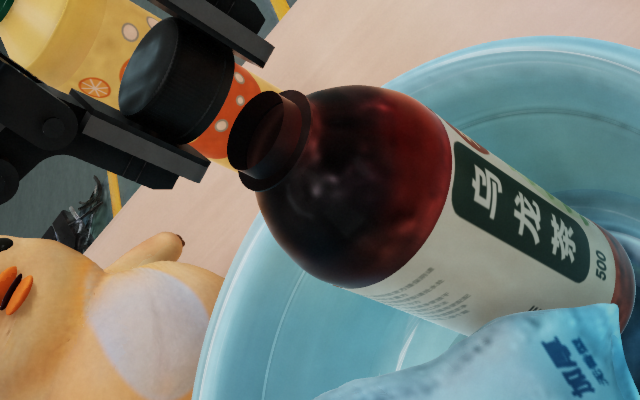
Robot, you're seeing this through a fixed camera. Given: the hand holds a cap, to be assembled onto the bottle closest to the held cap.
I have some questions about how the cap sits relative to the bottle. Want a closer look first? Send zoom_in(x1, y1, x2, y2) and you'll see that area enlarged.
zoom_in(100, 0, 330, 230)
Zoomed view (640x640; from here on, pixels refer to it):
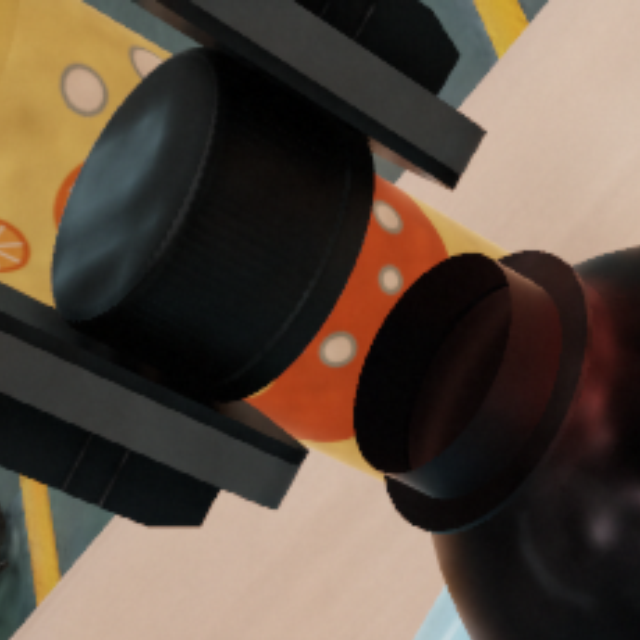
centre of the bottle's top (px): [479, 388]
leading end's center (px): [279, 262]
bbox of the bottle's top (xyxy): [381, 249, 585, 531]
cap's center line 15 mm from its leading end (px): [153, 193]
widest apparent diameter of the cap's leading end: 307 px
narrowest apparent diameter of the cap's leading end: 134 px
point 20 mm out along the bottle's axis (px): [328, 309]
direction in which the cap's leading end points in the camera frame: [0.72, 0.36, 0.60]
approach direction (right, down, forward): [0.71, 0.34, 0.62]
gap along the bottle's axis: 23.8 mm
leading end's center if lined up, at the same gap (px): [297, 293]
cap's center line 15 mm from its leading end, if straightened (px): [153, 195]
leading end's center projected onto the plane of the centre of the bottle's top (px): [458, 357]

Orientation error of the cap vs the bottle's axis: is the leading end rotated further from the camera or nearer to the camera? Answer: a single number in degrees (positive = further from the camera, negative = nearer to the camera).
-2

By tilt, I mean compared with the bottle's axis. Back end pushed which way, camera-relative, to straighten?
Toward the camera.

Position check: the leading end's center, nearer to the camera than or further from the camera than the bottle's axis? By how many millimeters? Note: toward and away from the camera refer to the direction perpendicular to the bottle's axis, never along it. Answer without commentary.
further, 6.4 mm

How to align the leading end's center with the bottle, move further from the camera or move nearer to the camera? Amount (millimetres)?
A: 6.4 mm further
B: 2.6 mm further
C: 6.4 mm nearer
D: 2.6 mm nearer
C

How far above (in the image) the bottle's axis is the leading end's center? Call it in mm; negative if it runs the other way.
1.9

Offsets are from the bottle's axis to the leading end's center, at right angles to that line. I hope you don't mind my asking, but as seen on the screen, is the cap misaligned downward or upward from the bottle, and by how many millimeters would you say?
Upward, 1.9 mm
